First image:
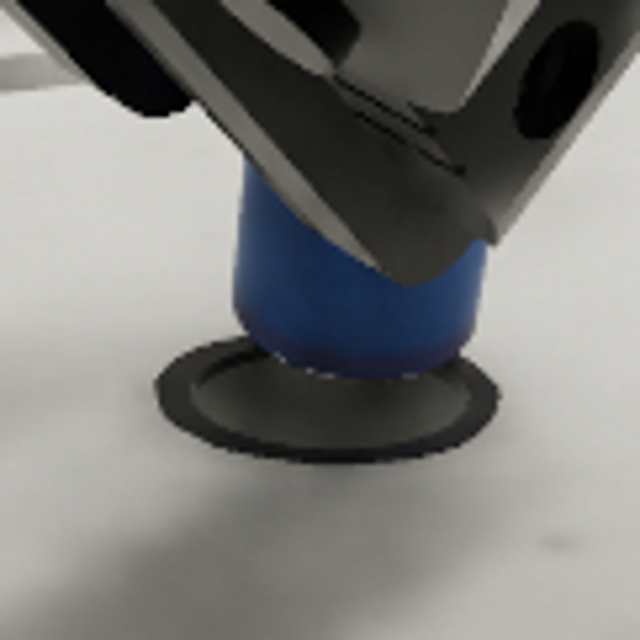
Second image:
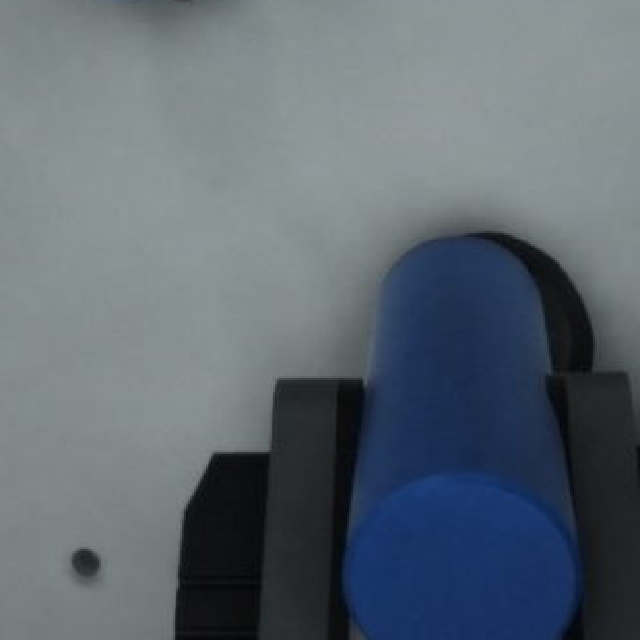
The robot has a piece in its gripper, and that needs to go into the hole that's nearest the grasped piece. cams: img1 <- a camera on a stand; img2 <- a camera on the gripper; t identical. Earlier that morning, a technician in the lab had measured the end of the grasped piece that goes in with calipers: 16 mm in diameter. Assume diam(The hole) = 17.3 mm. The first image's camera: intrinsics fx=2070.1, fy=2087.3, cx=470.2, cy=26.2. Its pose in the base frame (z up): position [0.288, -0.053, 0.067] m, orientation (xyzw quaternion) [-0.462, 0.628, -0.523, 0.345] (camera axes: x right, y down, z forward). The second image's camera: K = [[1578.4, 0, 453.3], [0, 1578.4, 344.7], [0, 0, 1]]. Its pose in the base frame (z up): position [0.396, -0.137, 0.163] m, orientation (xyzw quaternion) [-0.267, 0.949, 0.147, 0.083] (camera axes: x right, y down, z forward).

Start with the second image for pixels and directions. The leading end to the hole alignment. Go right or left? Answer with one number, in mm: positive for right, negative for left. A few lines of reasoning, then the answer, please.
Leading end at x=458, y=313, hole at x=484, y=339
Gap along the axis ≈ 4.2 mm
Pushed straight in, it lands at x=468, y=303
Its miss has a component of 15.5 px left
Scale that way ≈ 9.91 px/mm
Offset = 15.5 / 9.91 = 1.6 mm
Answer: 1.6

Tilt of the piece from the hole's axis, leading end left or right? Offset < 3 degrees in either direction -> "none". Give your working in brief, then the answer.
Leading end at x=458, y=313
50 mm back along its center line: x=458, y=582
If it were straight, that would be at x=282, y=476
The difference has a component of 167.6 px right
At about 14.53 px/mm, that's 167.6 / 14.53 = 11.5 mm
Its tail end leans asin(11.5 / 50) = 13° that way, so its leading end points left
Answer: Left

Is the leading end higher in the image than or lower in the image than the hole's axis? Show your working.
Leading end at x=458, y=313, hole at x=484, y=339
Gap along the axis ≈ 4.2 mm
Pushed straight in, it lands at x=468, y=303
Its miss has a component of 34.9 px toward the top of the picture
Scale that way ≈ 9.88 px/mm
Offset = 34.9 / 9.88 = 3.5 mm
Answer: Higher

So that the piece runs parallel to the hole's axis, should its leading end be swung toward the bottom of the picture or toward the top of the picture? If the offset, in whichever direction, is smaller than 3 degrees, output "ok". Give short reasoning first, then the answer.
Leading end at x=458, y=313
50 mm back along its center line: x=458, y=582
If it were straight, that would be at x=282, y=476
The difference has a component of 100.4 px toward the bottom of the picture
At about 14.21 px/mm, that's 100.4 / 14.21 = 7.1 mm
Its tail end leans asin(7.1 / 50) = 8° that way, so its leading end points toward the top of the picture
Answer: Down
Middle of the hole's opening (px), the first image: x=330, y=391
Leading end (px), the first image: x=354, y=308
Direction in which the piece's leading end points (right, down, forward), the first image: [-0.13, 0.88, 0.46]
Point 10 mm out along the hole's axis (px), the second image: x=460, y=364
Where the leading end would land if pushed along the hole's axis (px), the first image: x=351, y=370

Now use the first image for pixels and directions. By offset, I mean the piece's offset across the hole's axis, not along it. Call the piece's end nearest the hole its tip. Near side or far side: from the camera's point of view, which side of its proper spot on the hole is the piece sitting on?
Far side

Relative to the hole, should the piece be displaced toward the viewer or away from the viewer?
Toward the viewer
